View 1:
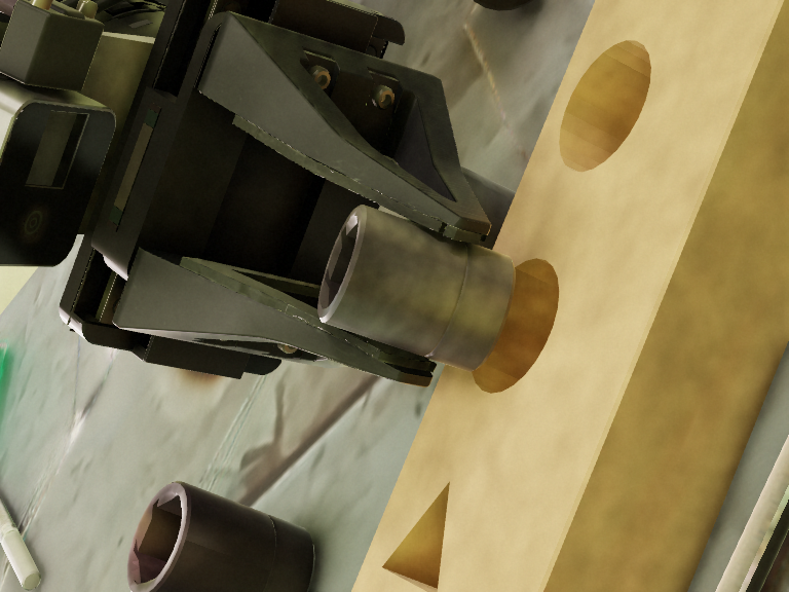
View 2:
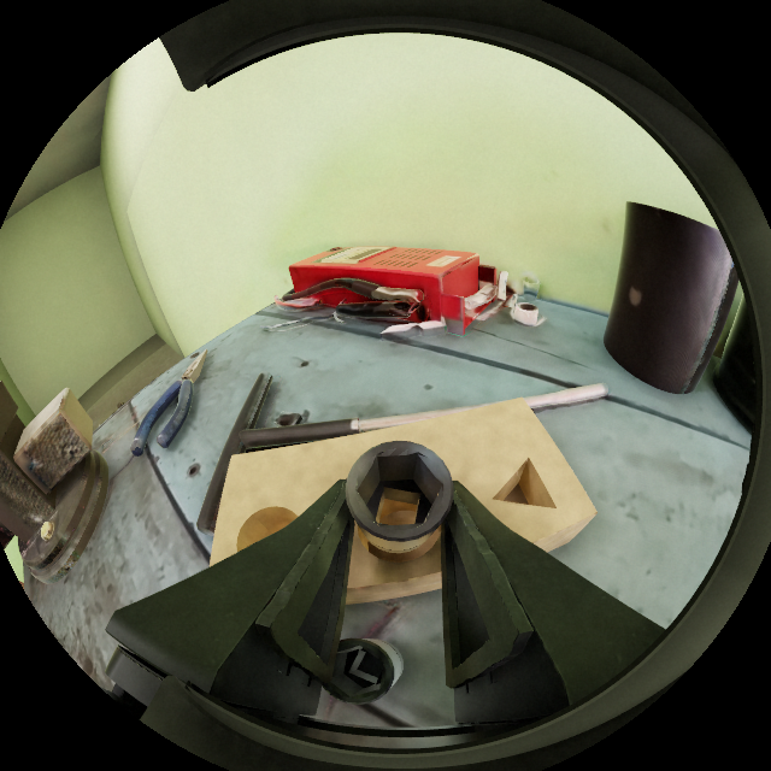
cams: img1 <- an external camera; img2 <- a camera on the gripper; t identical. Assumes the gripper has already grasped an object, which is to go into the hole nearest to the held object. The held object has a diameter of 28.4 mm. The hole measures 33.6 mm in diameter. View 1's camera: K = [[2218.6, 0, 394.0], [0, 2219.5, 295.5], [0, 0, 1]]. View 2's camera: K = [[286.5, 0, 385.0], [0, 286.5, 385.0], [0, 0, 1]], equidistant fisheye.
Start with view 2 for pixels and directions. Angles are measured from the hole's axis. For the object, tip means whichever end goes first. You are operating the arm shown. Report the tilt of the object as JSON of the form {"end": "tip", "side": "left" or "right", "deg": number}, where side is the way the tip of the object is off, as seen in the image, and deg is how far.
{"end": "tip", "side": "left", "deg": 4}
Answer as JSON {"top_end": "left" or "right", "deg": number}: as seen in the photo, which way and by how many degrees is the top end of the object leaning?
{"top_end": "right", "deg": 4}
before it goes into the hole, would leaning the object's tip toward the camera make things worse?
no
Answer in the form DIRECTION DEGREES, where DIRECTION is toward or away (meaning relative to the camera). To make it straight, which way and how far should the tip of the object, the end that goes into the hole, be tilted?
toward 14
